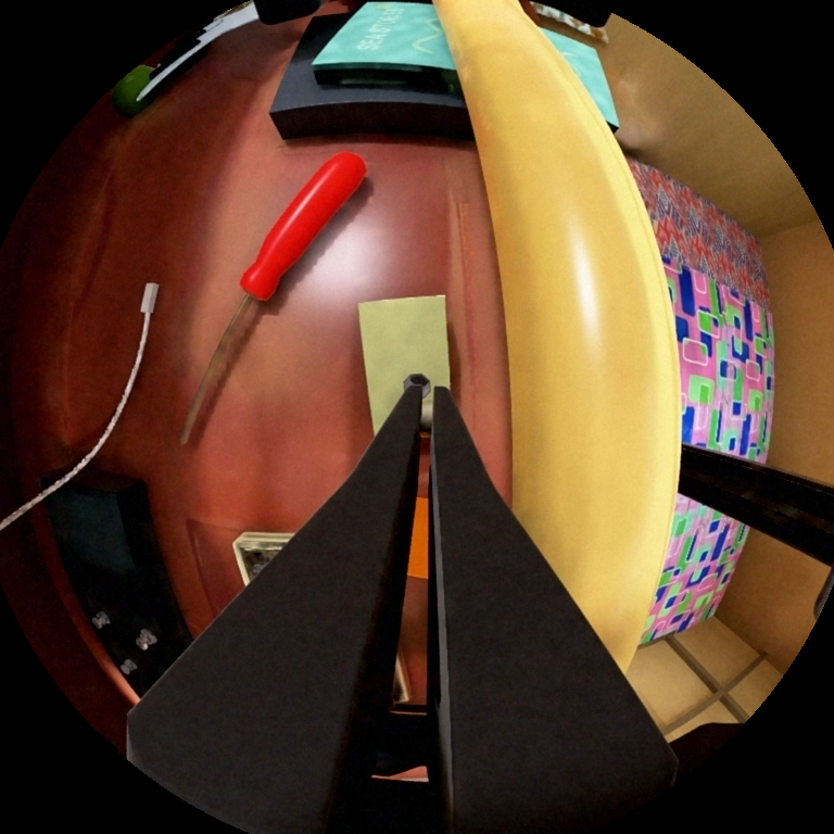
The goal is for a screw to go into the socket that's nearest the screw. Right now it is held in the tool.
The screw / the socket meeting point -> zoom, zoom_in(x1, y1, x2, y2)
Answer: zoom_in(380, 340, 510, 470)
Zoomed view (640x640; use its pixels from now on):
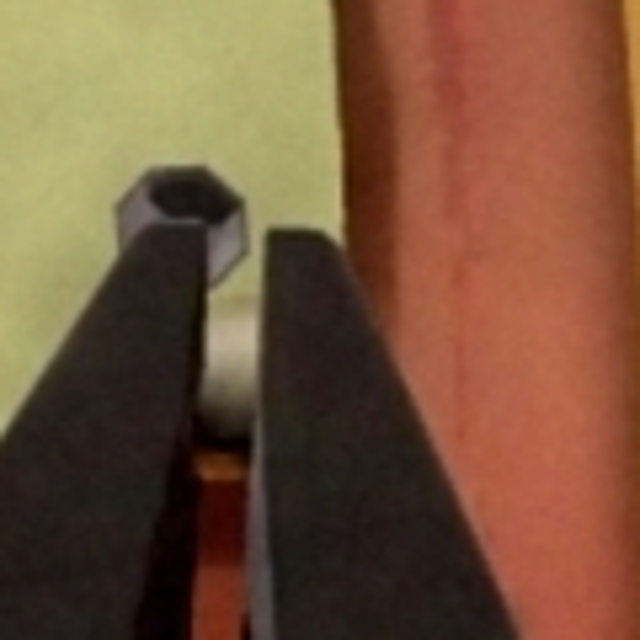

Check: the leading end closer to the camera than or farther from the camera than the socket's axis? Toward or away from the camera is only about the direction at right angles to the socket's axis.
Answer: Farther

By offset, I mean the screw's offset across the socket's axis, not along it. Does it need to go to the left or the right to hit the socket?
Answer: left

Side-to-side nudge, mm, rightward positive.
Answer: -6 mm

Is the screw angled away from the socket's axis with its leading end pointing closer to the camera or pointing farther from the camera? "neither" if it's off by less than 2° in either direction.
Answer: Farther

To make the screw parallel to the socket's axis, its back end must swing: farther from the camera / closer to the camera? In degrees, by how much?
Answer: Farther, 17°

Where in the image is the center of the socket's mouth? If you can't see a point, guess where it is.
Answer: x=181, y=229

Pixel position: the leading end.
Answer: x=238, y=349

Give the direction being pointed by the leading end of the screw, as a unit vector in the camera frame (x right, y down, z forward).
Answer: [0.05, -0.11, 0.99]

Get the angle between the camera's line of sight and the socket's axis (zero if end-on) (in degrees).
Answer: 18°

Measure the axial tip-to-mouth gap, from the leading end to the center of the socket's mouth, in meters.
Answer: 0.019 m

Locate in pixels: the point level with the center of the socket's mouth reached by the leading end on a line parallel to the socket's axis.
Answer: x=251, y=260

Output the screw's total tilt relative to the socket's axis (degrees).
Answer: 17°
